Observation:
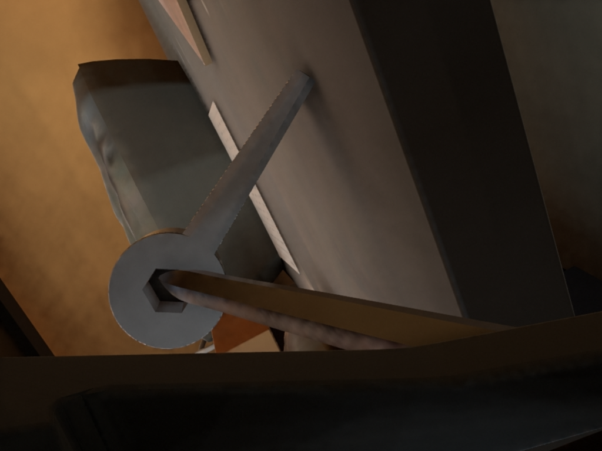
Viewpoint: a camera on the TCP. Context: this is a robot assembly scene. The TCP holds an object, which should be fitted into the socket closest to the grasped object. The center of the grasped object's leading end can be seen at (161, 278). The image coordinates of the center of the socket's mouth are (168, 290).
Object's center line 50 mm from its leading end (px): (249, 298)
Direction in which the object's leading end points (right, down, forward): [-0.53, -0.01, 0.84]
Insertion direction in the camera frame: [-0.15, -0.04, 0.99]
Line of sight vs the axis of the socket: 8°
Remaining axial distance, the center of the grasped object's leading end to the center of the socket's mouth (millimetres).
Hard to tell from nearly end-on: probably 7 to 27 mm. A side view would settle it.
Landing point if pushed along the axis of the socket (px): (163, 273)
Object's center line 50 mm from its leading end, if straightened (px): (144, 309)
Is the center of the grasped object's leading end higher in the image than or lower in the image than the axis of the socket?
Higher
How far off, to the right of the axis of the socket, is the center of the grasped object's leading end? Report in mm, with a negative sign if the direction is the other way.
-1.3
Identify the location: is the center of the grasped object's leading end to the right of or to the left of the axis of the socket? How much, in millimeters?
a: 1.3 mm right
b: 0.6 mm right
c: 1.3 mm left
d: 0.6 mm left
c
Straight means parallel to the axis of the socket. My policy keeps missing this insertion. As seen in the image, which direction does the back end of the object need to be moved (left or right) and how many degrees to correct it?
Left, 24 degrees
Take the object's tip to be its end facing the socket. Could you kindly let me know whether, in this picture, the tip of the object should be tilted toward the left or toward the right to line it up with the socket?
The tip should be tilted toward the right.
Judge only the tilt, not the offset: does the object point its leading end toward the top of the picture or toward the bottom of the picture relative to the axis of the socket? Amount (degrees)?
Down, 1°
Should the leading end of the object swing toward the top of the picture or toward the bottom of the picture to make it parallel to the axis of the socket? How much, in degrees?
Up, 1°
